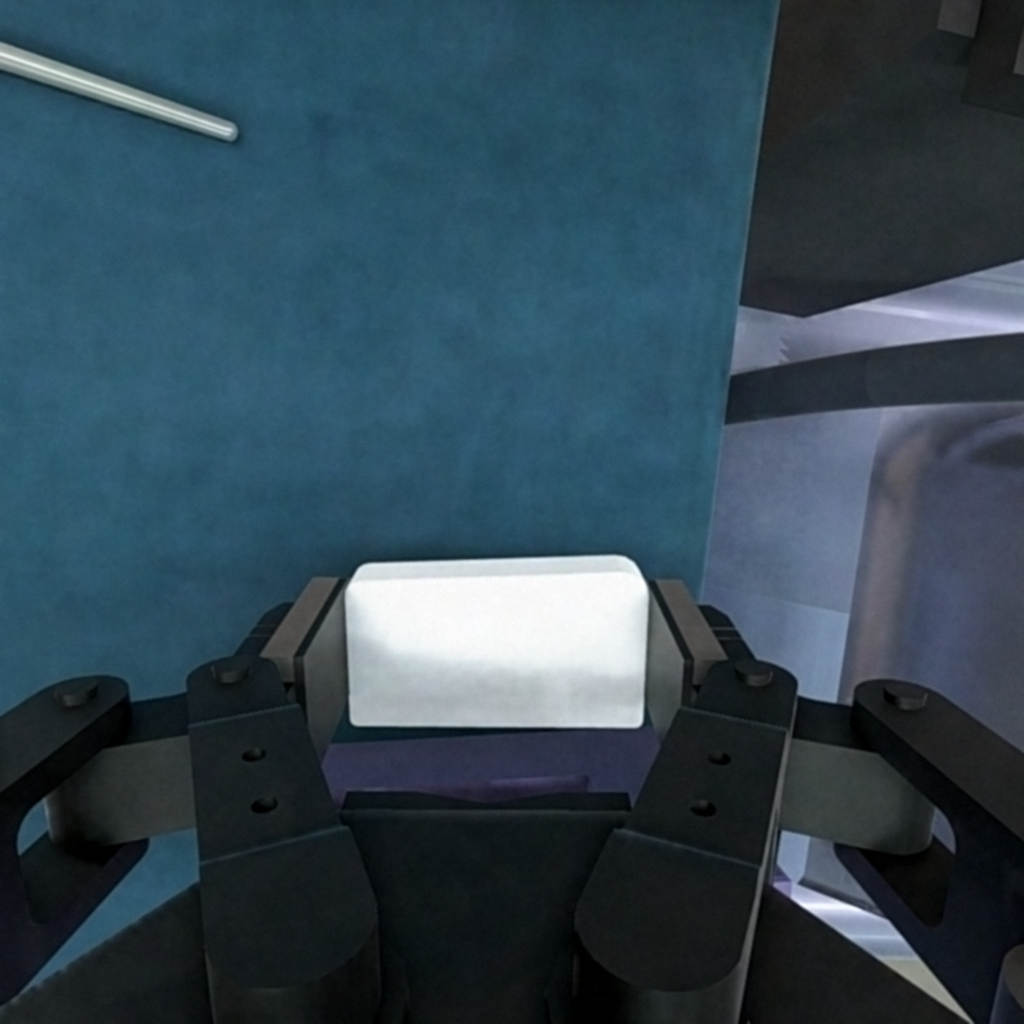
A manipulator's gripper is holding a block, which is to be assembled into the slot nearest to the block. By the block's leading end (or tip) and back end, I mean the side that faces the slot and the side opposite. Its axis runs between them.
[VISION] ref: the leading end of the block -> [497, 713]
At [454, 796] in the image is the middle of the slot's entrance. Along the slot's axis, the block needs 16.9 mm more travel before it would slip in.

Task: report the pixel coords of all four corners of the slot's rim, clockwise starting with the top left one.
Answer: [311, 791], [587, 774], [601, 802], [303, 822]

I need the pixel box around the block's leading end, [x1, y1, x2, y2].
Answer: [349, 698, 643, 729]

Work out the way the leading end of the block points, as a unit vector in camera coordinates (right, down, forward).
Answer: [-0.01, 0.97, 0.25]

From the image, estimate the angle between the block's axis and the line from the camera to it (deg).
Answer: 62

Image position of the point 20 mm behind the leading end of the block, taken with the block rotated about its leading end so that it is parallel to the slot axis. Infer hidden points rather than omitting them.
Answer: [496, 614]

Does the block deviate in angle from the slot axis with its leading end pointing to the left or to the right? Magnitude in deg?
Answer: 0 degrees

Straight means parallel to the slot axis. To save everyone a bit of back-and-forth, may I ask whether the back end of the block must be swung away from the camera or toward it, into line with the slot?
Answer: Away

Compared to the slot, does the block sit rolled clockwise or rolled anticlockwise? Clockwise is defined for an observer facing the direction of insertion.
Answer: clockwise

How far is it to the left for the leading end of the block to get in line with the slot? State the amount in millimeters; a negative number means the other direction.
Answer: +9

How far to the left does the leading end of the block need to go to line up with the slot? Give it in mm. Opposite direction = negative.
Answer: +9
